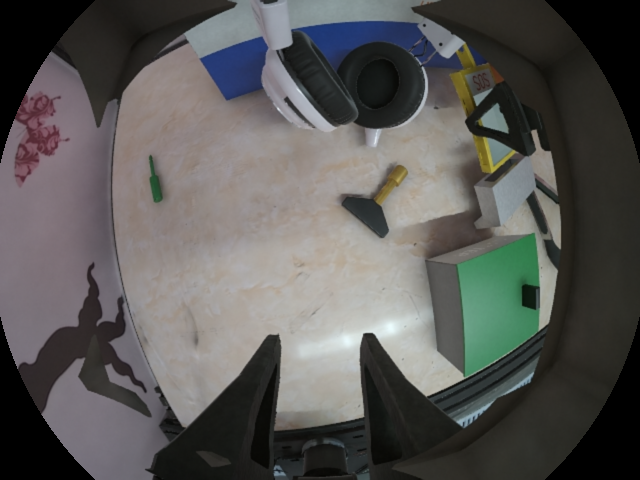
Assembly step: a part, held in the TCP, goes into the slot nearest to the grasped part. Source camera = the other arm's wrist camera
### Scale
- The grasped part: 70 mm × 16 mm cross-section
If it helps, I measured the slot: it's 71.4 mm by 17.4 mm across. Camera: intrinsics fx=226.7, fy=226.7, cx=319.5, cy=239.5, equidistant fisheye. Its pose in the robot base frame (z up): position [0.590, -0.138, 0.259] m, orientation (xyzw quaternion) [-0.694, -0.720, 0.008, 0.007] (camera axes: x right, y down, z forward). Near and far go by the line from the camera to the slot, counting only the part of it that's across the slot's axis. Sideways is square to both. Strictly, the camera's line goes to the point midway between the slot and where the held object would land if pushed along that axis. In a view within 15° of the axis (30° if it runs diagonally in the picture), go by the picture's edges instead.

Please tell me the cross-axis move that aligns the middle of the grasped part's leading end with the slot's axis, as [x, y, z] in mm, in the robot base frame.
[1.8, -1.3, 2.3]
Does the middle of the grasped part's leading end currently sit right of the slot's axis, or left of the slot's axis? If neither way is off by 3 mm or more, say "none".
none
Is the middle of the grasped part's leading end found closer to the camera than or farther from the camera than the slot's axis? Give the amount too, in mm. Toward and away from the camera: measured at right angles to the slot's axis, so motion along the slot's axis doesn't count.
Can't tell exactly from this view: somewhere between 9.0 mm closer and 7.0 mm farther. A closer look or another angle would help.
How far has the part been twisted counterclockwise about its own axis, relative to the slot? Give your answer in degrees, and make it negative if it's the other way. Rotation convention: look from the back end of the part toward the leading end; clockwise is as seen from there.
1.2
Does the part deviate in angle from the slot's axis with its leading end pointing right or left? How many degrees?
left, 5.3 degrees
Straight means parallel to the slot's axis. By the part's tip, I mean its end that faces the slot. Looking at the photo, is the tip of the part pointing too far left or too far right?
It's pointing too far left.
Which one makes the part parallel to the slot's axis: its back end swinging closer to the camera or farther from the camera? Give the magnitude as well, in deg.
farther, 3.6 degrees
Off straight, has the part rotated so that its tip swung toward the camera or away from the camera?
Away from the camera
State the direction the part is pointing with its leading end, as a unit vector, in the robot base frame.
[0.74, 0.51, -0.43]
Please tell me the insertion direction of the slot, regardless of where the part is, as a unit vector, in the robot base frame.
[0.77, 0.54, -0.32]
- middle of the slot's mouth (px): [502, 169]
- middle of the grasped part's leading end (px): [500, 161]
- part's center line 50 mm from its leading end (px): [490, 123]
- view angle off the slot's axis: 69.9 degrees
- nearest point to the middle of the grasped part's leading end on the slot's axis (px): [500, 162]
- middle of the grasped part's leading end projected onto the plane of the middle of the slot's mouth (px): [502, 168]
